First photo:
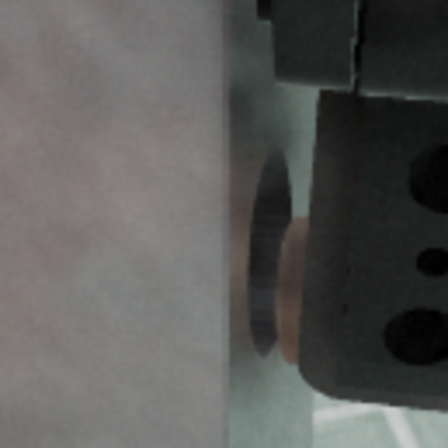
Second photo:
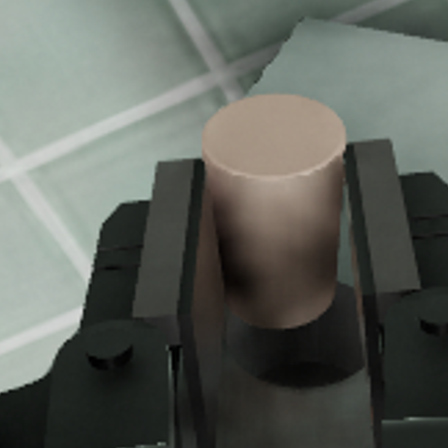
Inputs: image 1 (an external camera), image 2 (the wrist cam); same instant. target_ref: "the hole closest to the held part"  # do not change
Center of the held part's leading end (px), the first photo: [289, 290]
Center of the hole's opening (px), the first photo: [271, 254]
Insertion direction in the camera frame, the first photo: [-0.96, -0.11, 0.27]
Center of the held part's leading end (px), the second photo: [279, 290]
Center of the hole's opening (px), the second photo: [304, 329]
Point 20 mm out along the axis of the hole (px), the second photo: [301, 211]
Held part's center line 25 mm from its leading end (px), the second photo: [273, 145]
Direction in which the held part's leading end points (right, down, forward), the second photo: [0.01, 0.89, 0.46]
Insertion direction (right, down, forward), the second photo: [0.01, 0.89, 0.45]
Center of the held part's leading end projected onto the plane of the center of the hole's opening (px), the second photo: [279, 295]
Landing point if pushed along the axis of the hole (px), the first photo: [281, 290]

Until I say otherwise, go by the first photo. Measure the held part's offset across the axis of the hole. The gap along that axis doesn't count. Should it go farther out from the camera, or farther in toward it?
Farther in toward the camera, 6.7 mm.

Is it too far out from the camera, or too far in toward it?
Too far out from the camera, 6.7 mm.
